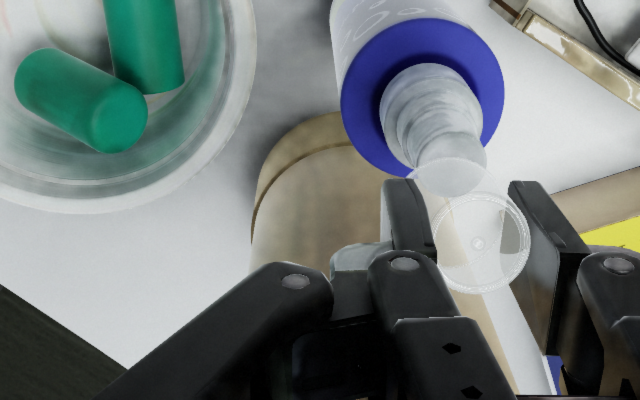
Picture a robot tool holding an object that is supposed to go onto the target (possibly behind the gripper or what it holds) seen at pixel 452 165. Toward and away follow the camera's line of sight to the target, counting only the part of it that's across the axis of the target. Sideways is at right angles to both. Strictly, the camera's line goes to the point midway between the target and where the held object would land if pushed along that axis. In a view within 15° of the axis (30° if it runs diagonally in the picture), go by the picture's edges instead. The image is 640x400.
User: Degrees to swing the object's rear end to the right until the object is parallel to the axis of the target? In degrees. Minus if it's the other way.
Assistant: -6
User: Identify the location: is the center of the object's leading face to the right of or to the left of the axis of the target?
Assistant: left
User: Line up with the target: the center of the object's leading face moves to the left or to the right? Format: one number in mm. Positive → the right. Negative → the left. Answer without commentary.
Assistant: +5.1
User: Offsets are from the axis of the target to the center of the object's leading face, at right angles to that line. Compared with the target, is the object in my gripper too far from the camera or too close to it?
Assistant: It's too far from the camera.
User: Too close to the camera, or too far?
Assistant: Too far.
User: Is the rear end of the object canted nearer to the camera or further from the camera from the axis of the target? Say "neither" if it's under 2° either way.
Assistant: nearer
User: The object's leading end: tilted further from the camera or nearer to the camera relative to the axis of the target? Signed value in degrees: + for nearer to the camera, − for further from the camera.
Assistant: -14
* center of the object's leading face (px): [448, 213]
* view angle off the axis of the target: 24°
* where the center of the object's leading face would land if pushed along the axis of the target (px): [443, 200]
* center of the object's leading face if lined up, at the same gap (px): [457, 178]
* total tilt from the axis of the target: 15°
